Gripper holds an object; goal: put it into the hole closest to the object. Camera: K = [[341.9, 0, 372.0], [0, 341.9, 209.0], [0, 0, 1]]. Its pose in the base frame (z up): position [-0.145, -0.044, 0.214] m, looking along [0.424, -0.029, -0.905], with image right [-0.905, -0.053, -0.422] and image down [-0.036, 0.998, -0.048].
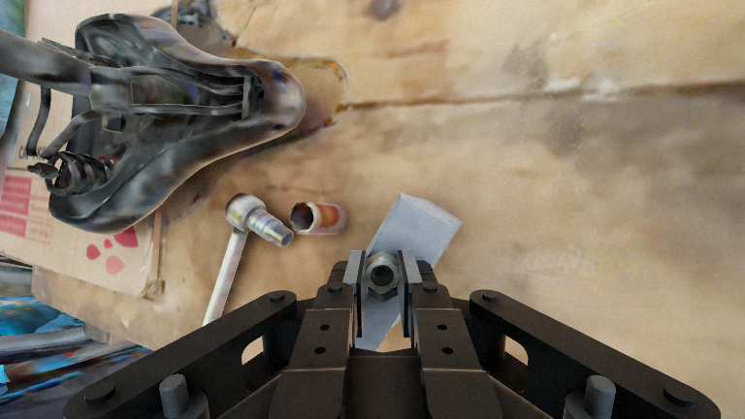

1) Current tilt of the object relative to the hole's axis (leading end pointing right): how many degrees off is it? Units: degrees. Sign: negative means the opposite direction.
0
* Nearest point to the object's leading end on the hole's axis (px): (383, 289)
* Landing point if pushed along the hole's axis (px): (381, 264)
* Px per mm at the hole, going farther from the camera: 1.9

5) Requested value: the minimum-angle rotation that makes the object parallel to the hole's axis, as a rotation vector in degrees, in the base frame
[-3, 0, -1]
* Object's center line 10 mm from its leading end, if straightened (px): (381, 276)

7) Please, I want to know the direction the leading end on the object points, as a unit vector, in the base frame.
[0.41, -0.19, -0.89]
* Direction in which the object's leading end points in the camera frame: [0.02, -0.16, 0.99]

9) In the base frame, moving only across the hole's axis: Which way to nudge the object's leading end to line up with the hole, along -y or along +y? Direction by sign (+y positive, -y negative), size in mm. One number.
10.4
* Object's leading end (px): (381, 267)

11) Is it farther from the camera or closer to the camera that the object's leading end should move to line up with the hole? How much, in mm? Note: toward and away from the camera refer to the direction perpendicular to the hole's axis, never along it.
Farther, 10.8 mm

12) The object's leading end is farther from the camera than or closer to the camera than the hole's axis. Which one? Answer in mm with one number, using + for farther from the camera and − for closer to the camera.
-10.8
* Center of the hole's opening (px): (383, 285)
